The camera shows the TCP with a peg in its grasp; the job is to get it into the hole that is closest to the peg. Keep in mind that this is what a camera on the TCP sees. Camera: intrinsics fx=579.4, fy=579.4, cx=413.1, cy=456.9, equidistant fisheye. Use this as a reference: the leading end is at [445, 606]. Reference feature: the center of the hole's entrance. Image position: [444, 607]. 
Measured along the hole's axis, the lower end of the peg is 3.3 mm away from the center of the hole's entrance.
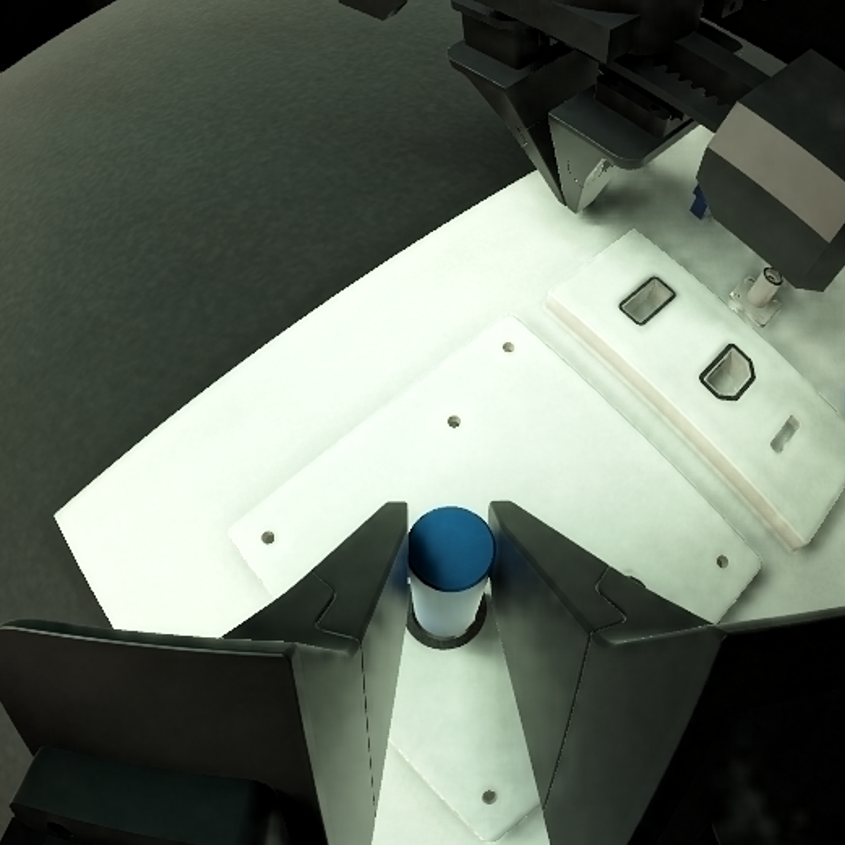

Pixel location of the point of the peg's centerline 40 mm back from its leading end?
[449, 562]
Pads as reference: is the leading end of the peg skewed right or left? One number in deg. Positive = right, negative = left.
2.1
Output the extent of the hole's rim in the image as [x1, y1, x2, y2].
[411, 575, 476, 640]
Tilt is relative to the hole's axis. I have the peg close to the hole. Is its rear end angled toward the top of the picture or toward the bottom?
Top
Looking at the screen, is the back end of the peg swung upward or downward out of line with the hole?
upward
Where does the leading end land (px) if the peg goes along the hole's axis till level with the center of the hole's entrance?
[445, 608]
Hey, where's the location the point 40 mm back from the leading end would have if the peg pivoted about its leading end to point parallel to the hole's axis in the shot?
[449, 581]
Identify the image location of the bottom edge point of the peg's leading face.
[445, 637]
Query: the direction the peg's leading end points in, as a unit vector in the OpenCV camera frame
[0.03, 0.45, 0.89]
